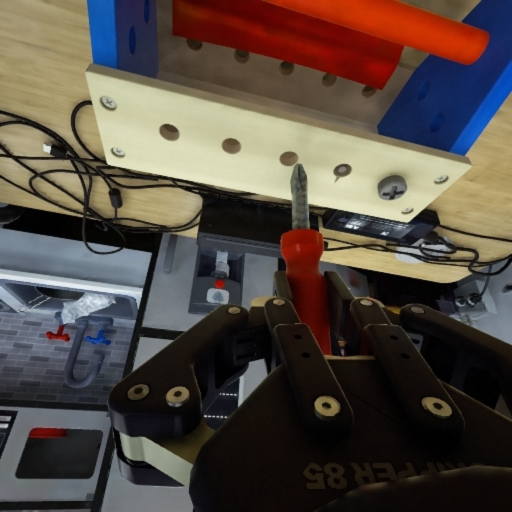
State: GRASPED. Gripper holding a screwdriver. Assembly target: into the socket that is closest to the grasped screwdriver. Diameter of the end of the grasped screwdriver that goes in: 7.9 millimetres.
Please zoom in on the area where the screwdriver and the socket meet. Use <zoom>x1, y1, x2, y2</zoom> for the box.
<zoom>260, 110, 360, 210</zoom>
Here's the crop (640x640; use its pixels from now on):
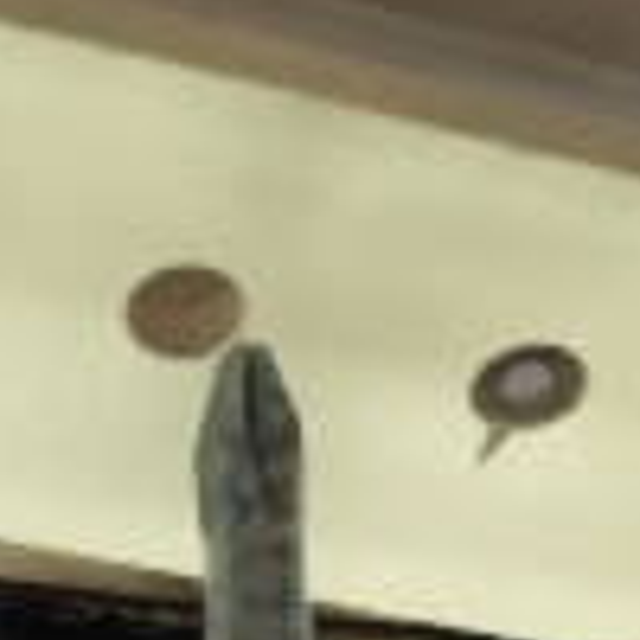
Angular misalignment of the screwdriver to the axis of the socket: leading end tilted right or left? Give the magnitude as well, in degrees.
0°
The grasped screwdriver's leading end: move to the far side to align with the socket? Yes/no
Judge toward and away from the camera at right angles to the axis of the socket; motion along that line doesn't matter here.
Yes
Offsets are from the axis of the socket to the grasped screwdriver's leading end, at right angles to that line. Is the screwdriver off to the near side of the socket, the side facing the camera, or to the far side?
near
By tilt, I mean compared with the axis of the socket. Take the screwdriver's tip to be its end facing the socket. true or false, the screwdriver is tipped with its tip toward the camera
true
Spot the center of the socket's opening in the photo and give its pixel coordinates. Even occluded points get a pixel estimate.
(185, 314)
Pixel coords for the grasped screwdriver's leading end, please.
(245, 351)
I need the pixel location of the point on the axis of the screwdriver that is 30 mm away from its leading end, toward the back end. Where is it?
(256, 608)
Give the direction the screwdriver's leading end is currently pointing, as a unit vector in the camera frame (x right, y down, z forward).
[0.02, -0.93, 0.36]
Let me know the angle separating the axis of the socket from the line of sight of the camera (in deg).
42°
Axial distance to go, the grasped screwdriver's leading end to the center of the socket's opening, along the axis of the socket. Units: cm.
1.18 cm
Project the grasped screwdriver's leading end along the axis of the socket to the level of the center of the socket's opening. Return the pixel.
(242, 271)
